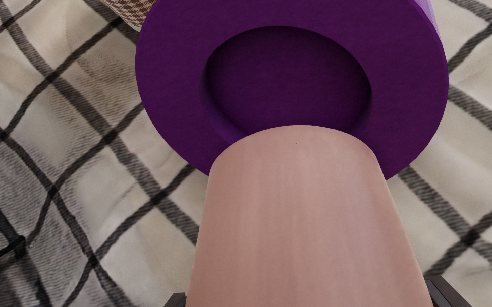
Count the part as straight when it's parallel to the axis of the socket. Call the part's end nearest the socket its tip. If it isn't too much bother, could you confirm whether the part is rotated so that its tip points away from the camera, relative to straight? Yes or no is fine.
No
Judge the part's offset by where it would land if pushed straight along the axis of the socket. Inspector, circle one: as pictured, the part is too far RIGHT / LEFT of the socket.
Right
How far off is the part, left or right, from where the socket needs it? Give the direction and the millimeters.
8 mm right
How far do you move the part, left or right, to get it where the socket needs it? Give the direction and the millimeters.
8 mm left
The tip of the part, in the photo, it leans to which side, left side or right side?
left
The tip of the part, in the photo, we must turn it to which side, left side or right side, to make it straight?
right
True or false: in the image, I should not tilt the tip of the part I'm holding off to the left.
True
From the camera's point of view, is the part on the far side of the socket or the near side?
The far side
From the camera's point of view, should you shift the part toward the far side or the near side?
The near side
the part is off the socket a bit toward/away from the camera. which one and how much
away, 15 mm
